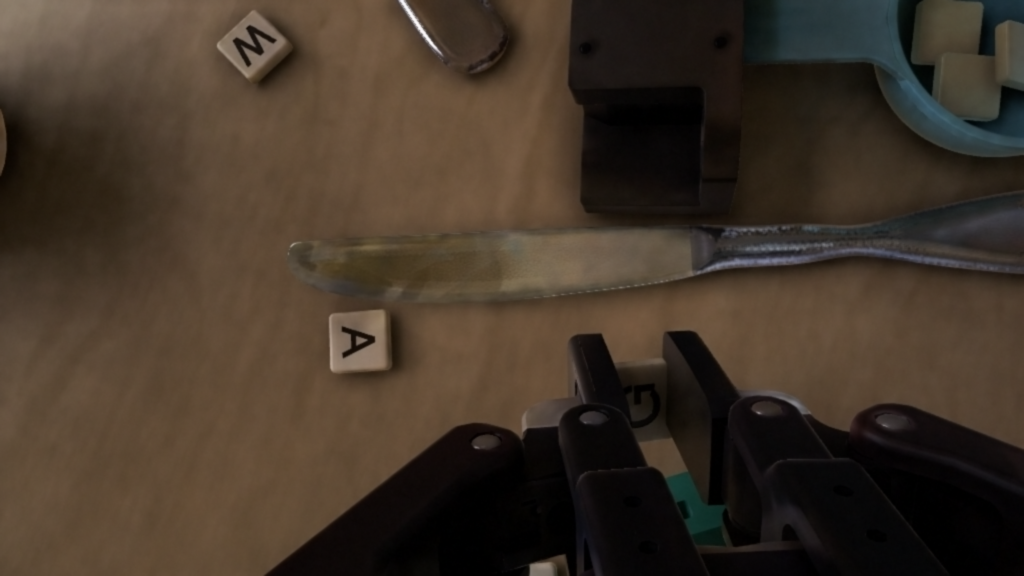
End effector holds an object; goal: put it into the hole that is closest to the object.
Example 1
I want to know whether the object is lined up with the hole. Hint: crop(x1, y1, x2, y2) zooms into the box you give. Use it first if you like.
crop(560, 300, 810, 550)
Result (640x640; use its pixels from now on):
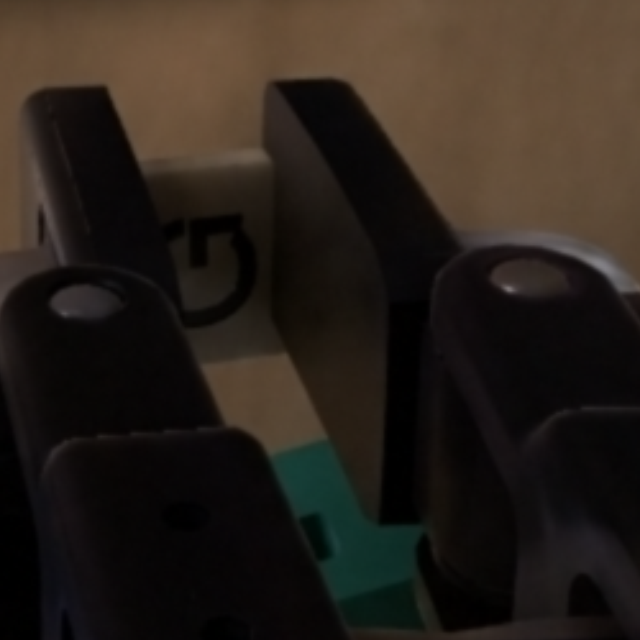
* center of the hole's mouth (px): (225,564)
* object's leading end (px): (188,359)
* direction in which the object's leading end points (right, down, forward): [0.06, 0.97, 0.24]
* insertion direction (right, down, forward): [0.29, 0.91, 0.29]
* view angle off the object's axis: 64 degrees
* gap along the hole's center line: 22.3 mm
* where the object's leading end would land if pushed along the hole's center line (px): (246,561)
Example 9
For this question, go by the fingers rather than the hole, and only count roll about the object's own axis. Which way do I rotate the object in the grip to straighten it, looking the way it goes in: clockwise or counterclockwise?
clockwise
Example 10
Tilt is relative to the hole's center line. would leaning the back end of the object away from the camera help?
no
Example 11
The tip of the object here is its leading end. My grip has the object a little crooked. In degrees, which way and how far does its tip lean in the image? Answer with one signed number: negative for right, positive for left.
13°
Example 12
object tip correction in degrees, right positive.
13
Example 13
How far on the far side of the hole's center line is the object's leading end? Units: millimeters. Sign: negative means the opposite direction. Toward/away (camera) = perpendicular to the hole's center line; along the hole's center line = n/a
-0.4
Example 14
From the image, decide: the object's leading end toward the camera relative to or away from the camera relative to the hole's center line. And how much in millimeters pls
toward, 0.4 mm
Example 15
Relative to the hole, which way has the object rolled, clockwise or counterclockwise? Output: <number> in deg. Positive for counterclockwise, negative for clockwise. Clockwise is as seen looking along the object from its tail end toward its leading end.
+5
